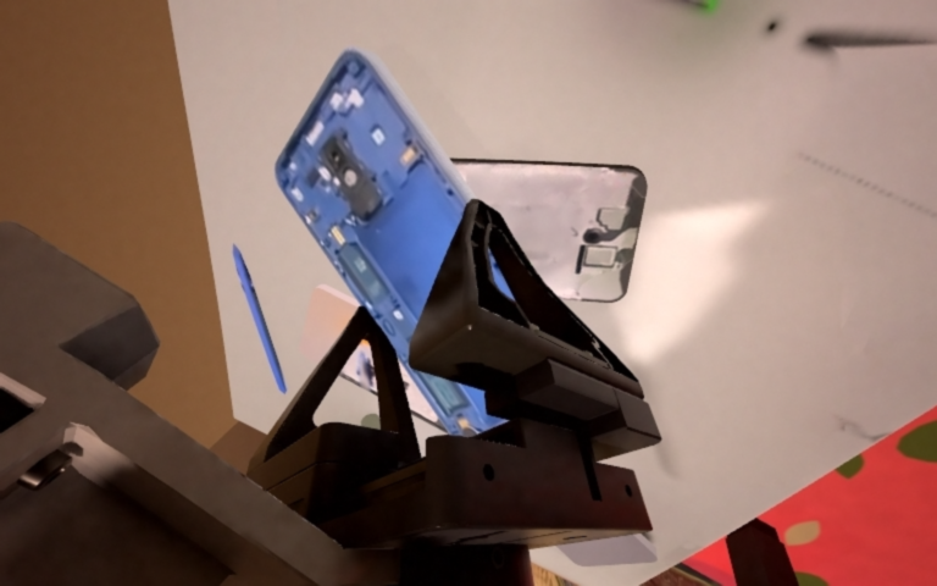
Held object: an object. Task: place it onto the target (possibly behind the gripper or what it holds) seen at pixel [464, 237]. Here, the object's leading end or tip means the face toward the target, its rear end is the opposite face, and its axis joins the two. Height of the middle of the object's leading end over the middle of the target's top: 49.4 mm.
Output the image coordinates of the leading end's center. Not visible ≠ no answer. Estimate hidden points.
[430, 276]

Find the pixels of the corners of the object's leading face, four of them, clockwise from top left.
[366, 36], [630, 419], [481, 466], [286, 173]

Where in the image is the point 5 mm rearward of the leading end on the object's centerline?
[423, 279]

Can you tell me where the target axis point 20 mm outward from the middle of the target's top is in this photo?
[452, 252]

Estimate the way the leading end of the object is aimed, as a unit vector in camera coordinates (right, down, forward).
[0.48, -0.29, 0.83]

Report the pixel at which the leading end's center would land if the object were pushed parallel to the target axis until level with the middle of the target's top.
[466, 235]

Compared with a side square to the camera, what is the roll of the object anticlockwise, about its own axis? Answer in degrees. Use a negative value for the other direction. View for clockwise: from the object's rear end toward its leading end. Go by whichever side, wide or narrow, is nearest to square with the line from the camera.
13

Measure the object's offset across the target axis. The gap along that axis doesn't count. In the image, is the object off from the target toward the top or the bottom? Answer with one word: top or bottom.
top

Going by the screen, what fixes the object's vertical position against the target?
Bring it lower

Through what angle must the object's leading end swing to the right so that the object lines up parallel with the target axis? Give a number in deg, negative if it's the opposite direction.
-11

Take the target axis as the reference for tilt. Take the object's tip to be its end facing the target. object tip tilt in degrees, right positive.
11

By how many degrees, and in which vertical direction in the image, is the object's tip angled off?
10° down

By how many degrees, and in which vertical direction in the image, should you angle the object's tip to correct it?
10° up
